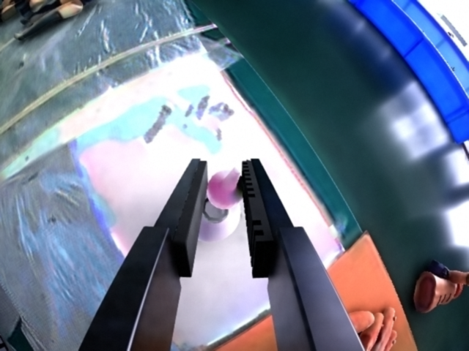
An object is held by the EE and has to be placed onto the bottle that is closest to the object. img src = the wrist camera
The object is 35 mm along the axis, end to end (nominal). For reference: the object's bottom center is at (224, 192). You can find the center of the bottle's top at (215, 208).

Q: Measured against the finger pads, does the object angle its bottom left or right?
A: left

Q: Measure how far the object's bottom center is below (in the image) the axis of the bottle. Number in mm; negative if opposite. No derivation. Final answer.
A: -7.4

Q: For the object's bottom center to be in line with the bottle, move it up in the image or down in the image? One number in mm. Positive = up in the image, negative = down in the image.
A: -7.4

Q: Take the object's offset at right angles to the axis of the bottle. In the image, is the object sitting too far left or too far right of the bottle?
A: Right

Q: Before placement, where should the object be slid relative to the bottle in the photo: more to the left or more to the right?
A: It should be slid more to the left.

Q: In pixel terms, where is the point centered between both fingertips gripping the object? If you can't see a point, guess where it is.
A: (225, 172)

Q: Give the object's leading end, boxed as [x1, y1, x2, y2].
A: [206, 174, 241, 209]

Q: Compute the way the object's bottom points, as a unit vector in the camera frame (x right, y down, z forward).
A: [-0.16, 0.28, 0.95]

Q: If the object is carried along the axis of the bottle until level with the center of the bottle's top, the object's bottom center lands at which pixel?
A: (223, 192)
